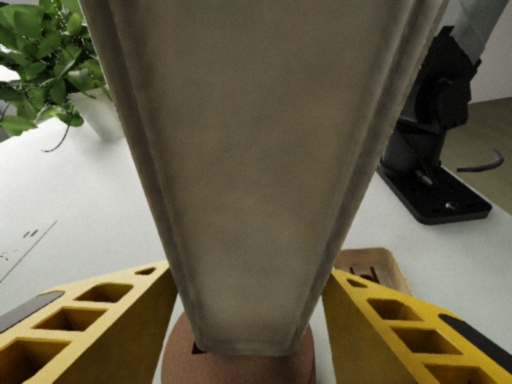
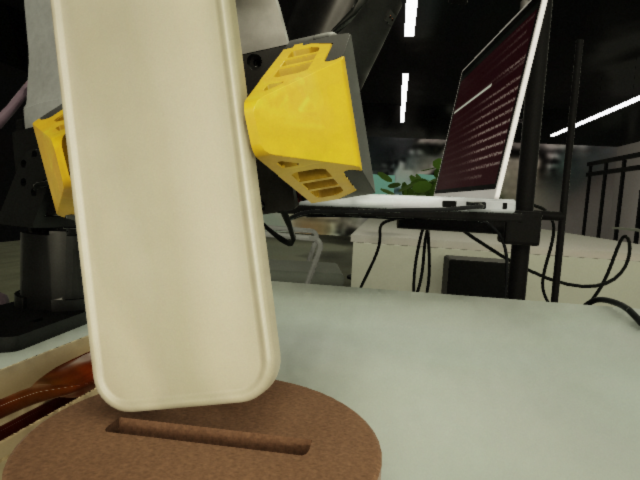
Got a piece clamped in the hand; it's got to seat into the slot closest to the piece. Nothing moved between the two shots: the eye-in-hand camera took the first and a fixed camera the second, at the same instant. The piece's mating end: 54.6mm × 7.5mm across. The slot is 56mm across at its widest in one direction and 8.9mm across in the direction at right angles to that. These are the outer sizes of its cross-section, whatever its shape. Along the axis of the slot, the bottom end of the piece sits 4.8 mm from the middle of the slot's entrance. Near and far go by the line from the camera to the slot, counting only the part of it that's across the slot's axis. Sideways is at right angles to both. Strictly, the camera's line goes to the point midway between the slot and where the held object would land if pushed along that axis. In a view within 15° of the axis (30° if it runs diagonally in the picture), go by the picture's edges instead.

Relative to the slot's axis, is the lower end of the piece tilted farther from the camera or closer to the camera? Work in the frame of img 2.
Closer
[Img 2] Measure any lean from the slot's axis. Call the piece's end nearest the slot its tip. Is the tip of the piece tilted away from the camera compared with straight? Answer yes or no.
no
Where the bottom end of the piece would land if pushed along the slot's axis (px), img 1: x=248, y=351
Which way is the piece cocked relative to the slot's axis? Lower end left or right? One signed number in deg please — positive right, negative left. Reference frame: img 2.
9.1
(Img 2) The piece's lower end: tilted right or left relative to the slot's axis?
Right
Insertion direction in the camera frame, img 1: [0.16, 0.80, 0.57]
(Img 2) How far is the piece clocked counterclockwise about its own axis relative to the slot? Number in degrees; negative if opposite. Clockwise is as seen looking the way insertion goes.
-2.8
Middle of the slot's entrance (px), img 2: x=207, y=435
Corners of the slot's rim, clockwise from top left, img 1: x=194, y=339, x=280, y=330, x=282, y=346, x=191, y=354
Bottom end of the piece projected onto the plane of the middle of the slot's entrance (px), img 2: x=188, y=422
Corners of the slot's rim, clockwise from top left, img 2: x=101, y=431, x=119, y=417, x=312, y=439, x=307, y=456
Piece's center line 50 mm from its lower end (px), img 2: x=168, y=231
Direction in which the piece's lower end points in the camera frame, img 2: [0.13, 0.99, -0.04]
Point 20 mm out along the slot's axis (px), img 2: x=210, y=363
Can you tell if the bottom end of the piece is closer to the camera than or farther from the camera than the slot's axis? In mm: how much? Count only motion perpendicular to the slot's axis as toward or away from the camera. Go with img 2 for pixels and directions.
Farther, 8.1 mm
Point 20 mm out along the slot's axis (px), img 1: x=229, y=326
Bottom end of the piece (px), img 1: x=247, y=348
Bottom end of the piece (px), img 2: x=189, y=406
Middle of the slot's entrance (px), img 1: x=236, y=342
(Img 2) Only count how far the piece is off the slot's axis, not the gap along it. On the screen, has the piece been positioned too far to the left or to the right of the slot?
It has been positioned too far to the left.
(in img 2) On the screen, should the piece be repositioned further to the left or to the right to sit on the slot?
It should be repositioned further to the right.
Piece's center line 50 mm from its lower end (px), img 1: x=249, y=310
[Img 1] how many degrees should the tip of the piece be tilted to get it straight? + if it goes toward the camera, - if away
+9.9°
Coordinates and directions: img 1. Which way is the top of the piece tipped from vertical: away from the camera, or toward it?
toward
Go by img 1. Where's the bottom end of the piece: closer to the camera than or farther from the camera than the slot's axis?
Closer
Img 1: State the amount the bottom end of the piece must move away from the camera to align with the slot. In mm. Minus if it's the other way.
8.6
